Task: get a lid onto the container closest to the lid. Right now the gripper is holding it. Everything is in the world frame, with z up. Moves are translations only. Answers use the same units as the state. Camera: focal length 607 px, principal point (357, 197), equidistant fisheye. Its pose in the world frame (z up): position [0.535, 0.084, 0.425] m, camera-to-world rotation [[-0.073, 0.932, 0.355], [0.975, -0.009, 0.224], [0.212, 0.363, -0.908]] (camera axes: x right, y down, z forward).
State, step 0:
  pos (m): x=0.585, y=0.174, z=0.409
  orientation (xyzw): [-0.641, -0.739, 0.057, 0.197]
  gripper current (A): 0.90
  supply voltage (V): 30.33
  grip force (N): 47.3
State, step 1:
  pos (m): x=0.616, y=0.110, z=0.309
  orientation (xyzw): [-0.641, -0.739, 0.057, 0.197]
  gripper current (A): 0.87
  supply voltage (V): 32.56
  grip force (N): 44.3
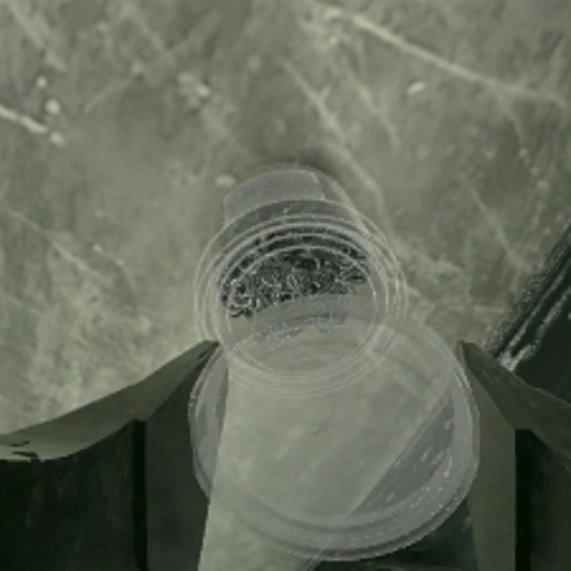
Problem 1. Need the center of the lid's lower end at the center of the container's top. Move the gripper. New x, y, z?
x=0.616, y=0.109, z=0.265
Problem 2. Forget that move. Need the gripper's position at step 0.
x=0.585, y=0.174, z=0.409
